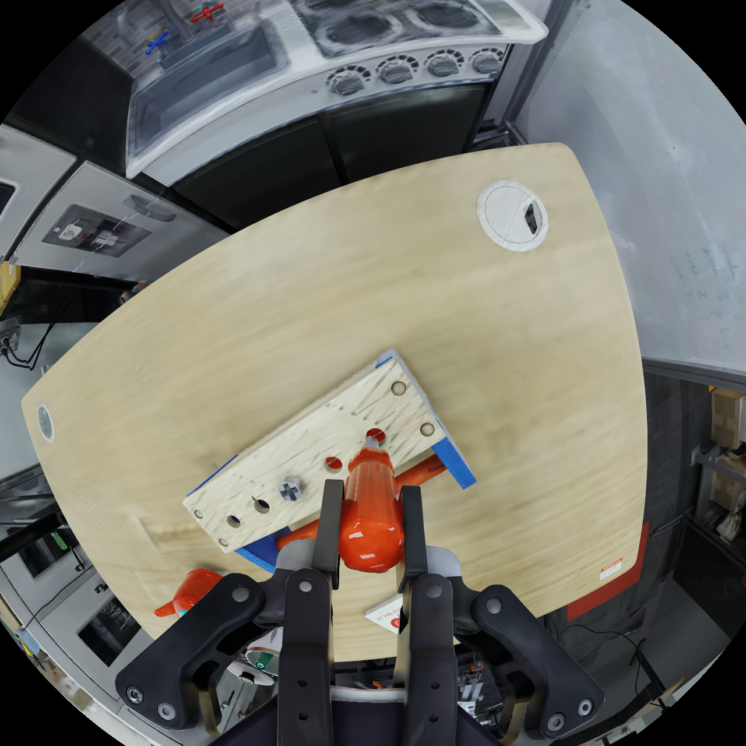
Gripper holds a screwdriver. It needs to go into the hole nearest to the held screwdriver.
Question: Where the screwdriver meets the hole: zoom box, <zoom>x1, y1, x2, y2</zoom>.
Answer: <zoom>310, 390, 410, 490</zoom>
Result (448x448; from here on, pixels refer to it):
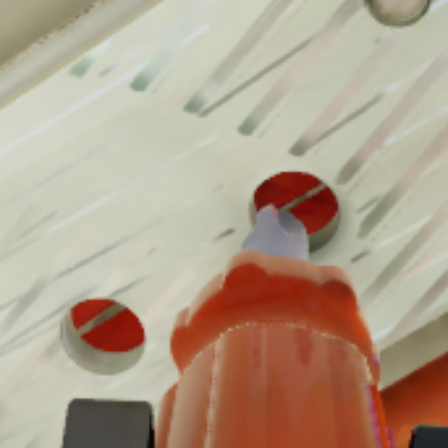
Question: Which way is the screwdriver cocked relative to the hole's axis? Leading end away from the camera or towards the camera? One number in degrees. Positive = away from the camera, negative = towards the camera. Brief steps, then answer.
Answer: If it were straight, the screwdriver would be seen about 21° from end-on
It's seen about 16° from end-on
Its back end leans 21 - 16 = 5° towards the camera, so its leading end points away from the camera
=> 5
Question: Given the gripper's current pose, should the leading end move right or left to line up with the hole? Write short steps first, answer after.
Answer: Leading end at x=274, y=218, hole at x=293, y=213
Gap along the axis ≈ 1.7 mm
Pushed straight in, it lands at x=274, y=215
Its miss has a component of 18.6 px left
Scale that way ≈ 6.12 px/mm
Offset = 18.6 / 6.12 = 3.0 mm
=> Right
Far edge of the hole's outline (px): x=287, y=254
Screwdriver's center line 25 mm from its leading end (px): x=275, y=266
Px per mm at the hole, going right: 6.1
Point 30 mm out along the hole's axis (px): x=283, y=284
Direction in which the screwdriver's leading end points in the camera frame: [-0.01, -0.07, 1.00]
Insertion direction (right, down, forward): [0.06, -0.14, 0.99]
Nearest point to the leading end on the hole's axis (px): x=293, y=217
